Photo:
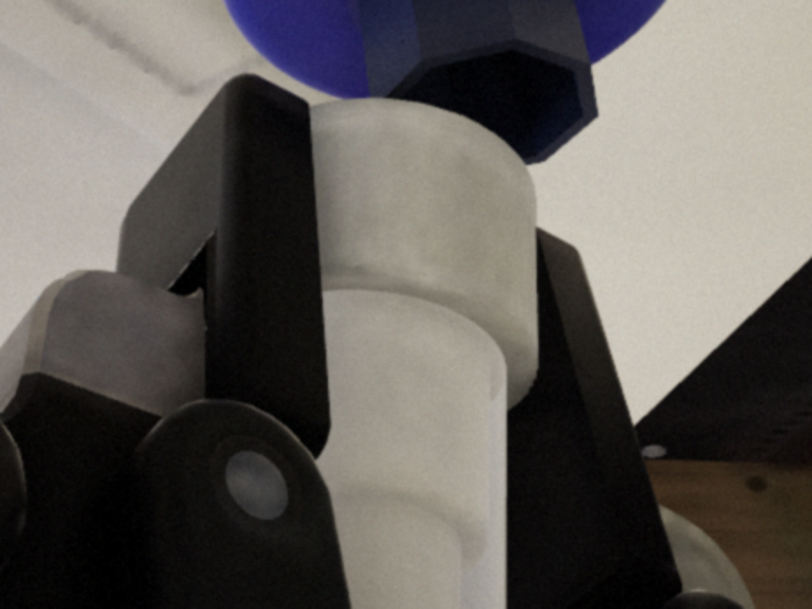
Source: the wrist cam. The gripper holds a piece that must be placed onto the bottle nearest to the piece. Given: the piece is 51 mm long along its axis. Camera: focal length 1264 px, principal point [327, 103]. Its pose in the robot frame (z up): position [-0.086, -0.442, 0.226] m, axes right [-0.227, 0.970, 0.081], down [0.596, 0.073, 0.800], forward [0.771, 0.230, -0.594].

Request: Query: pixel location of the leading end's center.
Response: [381, 200]
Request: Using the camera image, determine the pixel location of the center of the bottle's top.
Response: [487, 114]
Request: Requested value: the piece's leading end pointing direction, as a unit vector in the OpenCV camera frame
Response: [0.09, -0.74, 0.67]
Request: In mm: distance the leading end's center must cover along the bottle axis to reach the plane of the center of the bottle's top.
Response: 8.7 mm
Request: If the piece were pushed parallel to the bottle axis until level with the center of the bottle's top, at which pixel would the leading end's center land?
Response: [372, 122]
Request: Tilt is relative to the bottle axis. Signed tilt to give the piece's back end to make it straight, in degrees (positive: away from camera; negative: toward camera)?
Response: +7°
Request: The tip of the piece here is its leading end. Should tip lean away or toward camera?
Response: toward
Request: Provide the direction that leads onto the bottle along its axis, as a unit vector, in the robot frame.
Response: [0.00, 0.00, -1.00]
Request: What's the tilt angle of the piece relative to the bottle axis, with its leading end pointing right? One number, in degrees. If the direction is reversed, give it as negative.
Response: 9
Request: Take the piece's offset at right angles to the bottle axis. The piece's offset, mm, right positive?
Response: -10.9 mm
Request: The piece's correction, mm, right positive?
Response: 10.9 mm
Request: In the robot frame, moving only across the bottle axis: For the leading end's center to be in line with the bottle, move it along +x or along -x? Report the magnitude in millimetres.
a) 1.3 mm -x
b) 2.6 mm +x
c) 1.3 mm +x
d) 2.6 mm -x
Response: d
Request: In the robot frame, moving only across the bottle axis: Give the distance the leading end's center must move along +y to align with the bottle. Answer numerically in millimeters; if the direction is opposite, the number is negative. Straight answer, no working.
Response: 10.7
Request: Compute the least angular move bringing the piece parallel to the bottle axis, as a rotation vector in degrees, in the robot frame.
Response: [-11, 3, 0]
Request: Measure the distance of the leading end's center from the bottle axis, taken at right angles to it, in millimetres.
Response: 11.0 mm
